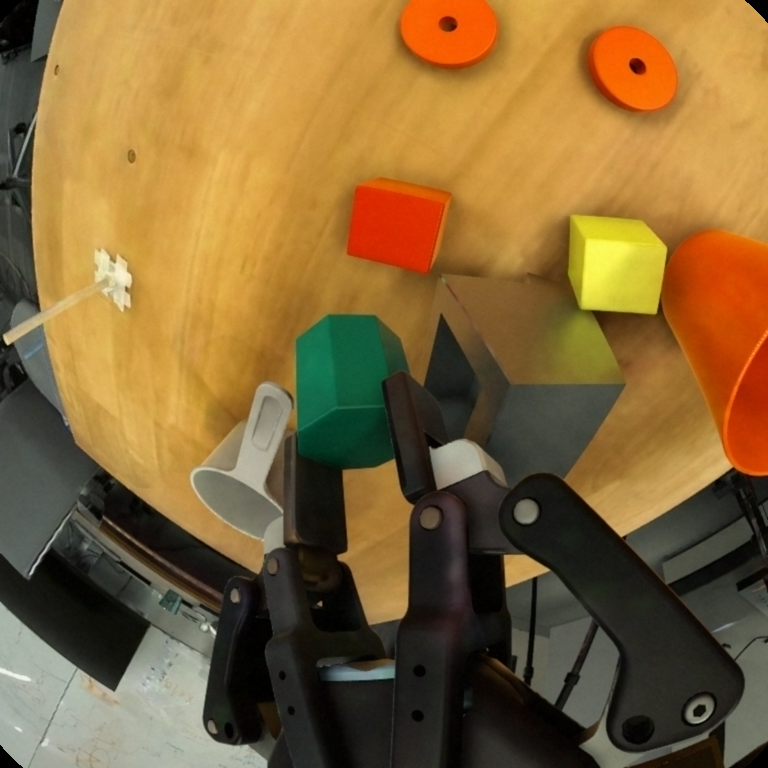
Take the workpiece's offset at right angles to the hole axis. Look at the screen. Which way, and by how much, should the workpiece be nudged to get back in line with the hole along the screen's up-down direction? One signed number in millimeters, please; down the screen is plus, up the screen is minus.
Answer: +0.6 mm

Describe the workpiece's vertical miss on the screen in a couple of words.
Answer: Too far up

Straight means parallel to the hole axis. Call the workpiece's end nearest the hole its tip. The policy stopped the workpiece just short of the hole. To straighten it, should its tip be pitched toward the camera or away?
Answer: Its tip should be pitched toward the camera.

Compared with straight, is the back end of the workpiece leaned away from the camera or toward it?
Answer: Toward the camera

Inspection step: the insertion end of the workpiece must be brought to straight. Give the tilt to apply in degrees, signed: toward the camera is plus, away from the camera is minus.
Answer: 3°

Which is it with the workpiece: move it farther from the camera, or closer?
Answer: Move it closer to the camera, 2.0 mm.

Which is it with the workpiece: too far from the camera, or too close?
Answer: Too far from the camera, 2.0 mm.
